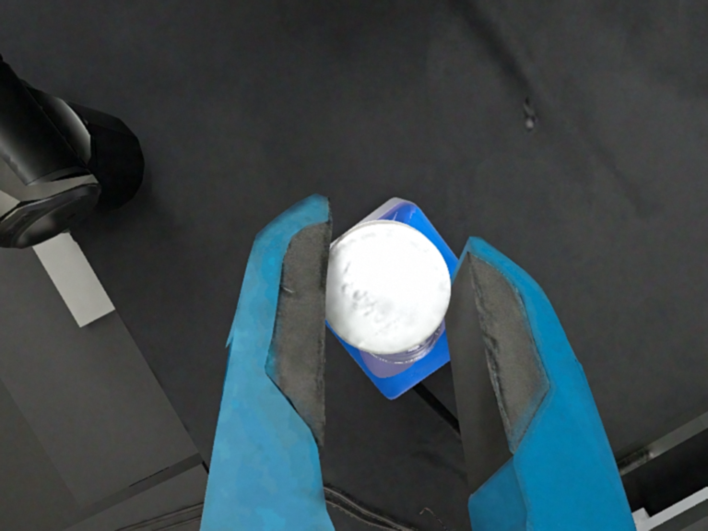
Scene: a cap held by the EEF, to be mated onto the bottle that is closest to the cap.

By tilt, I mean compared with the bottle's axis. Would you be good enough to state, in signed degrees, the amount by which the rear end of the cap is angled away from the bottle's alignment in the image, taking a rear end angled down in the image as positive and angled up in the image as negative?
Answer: -2°

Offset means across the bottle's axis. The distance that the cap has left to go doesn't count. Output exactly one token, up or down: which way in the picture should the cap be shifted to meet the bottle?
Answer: down

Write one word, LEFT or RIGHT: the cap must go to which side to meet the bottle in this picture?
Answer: RIGHT
